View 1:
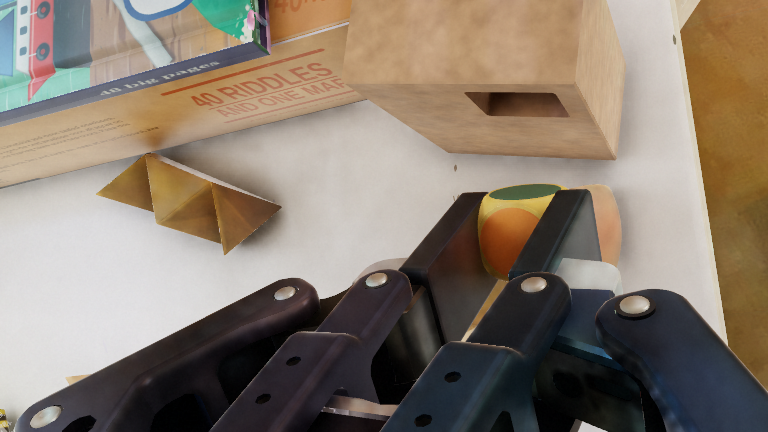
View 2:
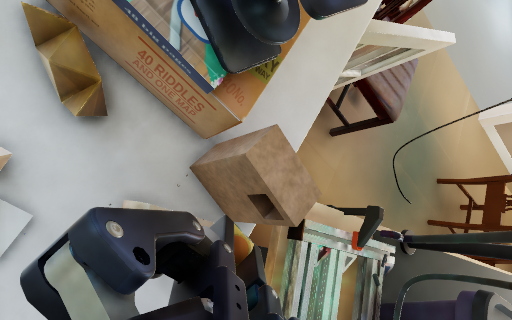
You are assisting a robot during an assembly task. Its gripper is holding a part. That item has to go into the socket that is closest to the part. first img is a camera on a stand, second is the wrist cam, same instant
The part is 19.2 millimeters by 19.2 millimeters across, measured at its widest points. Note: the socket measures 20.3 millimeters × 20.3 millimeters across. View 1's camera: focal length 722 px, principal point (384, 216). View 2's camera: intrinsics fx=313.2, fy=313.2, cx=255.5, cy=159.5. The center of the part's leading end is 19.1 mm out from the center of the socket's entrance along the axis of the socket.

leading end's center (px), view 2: (243, 232)
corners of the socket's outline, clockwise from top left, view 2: (246, 194), (266, 193), (284, 220), (264, 219)
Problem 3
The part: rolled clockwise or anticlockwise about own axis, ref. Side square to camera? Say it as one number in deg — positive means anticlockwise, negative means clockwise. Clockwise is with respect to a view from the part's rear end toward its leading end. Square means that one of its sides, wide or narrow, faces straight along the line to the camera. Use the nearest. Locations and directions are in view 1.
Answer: 19
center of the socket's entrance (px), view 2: (265, 207)
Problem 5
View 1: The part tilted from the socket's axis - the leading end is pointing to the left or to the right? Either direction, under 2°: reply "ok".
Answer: left
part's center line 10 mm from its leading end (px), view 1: (528, 233)
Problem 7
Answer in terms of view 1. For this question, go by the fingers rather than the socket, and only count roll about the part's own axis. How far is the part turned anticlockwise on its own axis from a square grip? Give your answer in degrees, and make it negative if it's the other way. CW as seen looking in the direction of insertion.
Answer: -1
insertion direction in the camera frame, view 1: [0.13, -0.99, 0.09]
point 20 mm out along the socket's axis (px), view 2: (244, 231)
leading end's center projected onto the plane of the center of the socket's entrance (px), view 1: (533, 110)
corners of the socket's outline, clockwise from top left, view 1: (462, 91), (554, 92), (571, 117), (487, 115)
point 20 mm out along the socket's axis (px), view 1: (508, 191)
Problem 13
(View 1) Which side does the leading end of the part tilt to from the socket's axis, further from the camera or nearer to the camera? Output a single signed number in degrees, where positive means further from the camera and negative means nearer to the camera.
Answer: -20
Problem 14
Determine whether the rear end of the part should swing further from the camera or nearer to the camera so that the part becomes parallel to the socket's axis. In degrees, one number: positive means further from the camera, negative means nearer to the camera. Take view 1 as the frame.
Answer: -20
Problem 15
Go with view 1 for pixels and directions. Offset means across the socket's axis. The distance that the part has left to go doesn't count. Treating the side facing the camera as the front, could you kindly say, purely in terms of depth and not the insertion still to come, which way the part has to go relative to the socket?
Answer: Toward the front
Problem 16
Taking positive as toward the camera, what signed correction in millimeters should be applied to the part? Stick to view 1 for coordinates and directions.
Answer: +3.9 mm
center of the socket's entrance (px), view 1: (518, 105)
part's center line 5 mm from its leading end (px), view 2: (236, 238)
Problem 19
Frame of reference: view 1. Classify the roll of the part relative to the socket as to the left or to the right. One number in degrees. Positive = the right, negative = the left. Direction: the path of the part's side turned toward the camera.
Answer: -5
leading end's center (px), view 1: (524, 191)
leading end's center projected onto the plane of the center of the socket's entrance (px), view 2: (262, 210)
